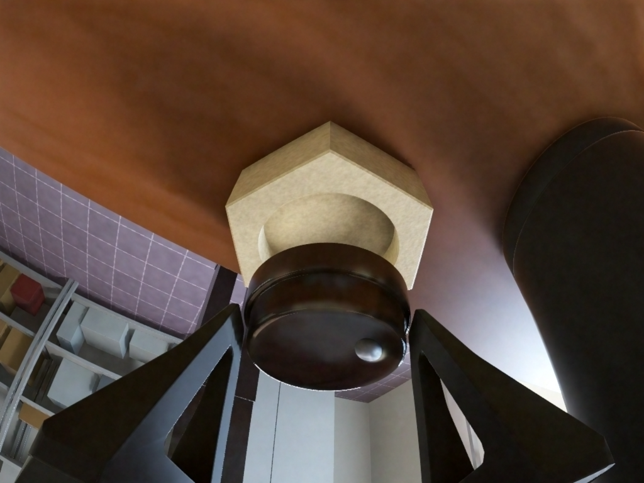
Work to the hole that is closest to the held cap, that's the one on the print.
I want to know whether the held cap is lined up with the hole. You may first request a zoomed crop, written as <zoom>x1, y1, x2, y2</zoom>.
<zoom>160, 150, 470, 460</zoom>
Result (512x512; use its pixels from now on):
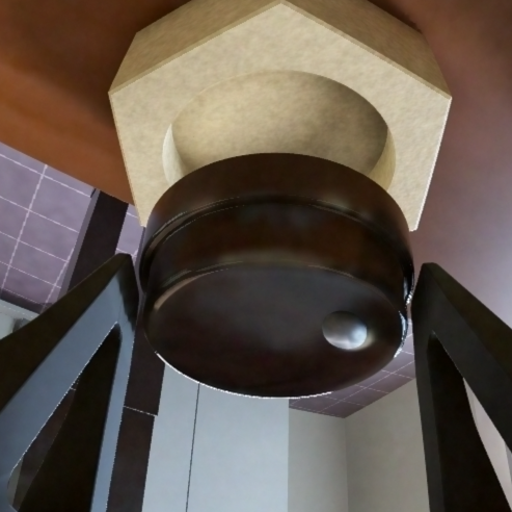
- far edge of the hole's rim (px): (277, 244)
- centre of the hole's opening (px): (279, 169)
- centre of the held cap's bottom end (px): (277, 257)
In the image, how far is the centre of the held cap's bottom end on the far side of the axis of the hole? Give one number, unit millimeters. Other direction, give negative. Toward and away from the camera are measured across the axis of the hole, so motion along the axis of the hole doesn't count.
+0.2
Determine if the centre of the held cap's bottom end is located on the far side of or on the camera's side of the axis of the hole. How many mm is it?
far side, 0.2 mm
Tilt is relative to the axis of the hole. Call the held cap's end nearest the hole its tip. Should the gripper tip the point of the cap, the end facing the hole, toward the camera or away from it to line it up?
Toward the camera
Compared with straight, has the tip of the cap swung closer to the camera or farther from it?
farther
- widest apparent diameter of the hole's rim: 233 px
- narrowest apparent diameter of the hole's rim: 174 px
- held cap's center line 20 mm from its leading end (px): (274, 330)
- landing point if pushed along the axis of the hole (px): (278, 170)
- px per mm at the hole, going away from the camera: 2.7
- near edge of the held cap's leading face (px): (279, 152)
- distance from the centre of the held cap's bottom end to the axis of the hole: 0.2 mm
